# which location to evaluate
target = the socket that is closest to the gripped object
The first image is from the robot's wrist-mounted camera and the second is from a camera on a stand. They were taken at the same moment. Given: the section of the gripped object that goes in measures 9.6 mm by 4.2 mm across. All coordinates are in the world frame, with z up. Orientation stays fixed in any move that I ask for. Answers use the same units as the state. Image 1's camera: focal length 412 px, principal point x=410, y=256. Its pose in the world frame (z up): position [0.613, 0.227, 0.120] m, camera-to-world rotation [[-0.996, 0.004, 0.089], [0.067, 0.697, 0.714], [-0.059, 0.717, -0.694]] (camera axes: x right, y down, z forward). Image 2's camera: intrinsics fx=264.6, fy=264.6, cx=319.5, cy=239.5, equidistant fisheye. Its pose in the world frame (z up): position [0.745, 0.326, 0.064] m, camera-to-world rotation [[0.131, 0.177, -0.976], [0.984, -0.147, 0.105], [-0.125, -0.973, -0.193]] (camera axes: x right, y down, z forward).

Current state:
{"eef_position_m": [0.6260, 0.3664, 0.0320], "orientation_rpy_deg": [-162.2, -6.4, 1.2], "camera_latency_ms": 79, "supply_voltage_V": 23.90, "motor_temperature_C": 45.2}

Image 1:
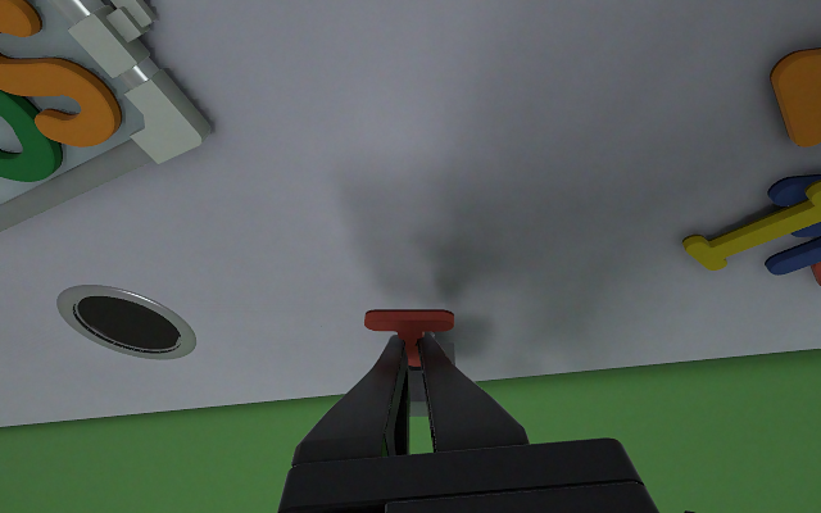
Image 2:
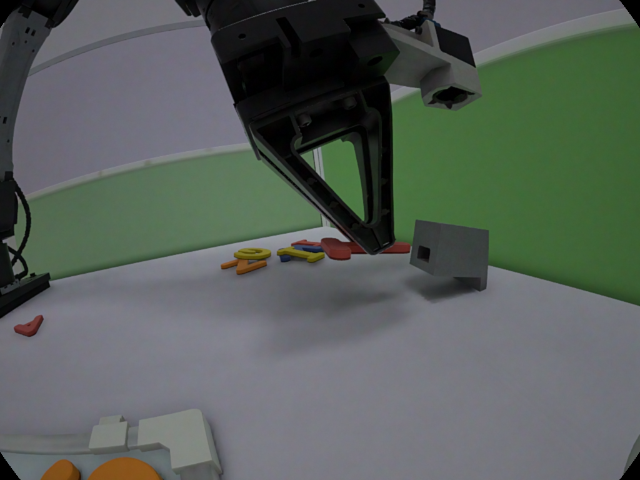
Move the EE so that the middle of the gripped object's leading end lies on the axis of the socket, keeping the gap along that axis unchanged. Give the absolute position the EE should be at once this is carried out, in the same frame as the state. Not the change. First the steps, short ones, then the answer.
Now at [0.6260, 0.3664, 0.0320]
Move by [-0.0021, -0.0007, -0.0030]
x: 0.6260 - 0.0021 = 0.6239
y: 0.3664 - 0.0007 = 0.3657
z: 0.0320 - 0.0030 = 0.0290
=> [0.6239, 0.3657, 0.0290]
